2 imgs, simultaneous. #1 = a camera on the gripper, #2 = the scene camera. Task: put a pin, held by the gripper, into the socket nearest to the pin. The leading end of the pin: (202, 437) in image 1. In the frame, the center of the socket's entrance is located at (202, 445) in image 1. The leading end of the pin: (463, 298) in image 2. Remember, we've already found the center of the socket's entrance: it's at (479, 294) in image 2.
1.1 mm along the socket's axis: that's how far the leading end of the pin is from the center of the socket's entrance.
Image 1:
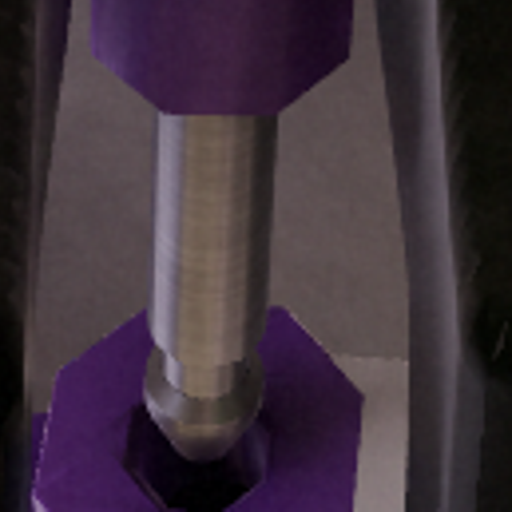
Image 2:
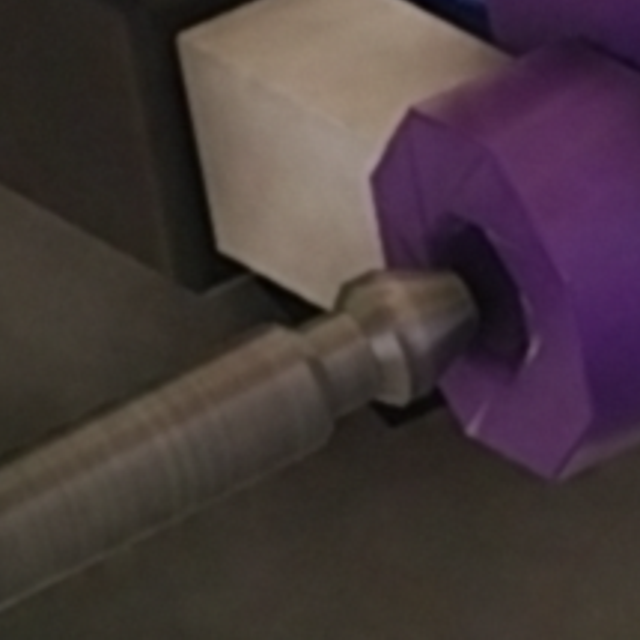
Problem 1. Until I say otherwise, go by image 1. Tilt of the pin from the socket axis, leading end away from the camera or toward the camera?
toward

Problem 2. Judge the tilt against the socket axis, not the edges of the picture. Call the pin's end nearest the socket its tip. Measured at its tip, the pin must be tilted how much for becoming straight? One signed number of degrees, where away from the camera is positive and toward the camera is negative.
+2°
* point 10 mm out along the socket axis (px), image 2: (340, 361)

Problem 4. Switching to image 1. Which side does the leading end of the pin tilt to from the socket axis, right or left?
left

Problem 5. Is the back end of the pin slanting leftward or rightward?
It slants rightward.
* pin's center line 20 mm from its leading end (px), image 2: (174, 444)
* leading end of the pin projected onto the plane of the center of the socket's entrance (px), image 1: (203, 447)
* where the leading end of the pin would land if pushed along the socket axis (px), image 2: (478, 291)
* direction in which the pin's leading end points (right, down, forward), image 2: [0.85, -0.40, 0.35]
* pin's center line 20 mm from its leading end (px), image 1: (210, 226)
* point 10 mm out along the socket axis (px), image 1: (192, 350)
